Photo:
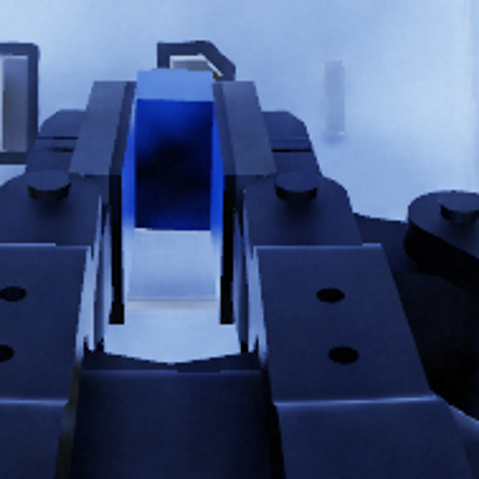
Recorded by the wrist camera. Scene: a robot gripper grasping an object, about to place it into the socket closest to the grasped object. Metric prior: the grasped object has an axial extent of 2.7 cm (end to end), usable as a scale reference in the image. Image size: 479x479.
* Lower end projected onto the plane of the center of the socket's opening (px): x=178, y=116
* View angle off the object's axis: 17°
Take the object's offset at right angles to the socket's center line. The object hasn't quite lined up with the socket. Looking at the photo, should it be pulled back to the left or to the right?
It should be pulled back to the right.
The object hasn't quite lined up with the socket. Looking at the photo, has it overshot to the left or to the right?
It has overshot to the left.
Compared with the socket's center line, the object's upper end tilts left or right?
Right
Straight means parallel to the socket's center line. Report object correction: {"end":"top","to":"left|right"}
{"end":"top","to":"left"}
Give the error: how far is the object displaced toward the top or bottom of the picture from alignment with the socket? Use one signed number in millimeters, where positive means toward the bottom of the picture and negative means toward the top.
+2.7 mm
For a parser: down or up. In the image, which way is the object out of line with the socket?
down
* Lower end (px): x=172, y=113
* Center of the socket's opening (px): x=194, y=102
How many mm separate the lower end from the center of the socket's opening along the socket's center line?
Hard to tell when looking along the axis: about 13 to 34 mm. A side view would settle it.
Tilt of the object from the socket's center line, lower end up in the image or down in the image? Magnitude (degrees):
Up, 19°
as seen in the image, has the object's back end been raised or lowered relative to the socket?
it's been lowered.
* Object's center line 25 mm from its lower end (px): x=173, y=162
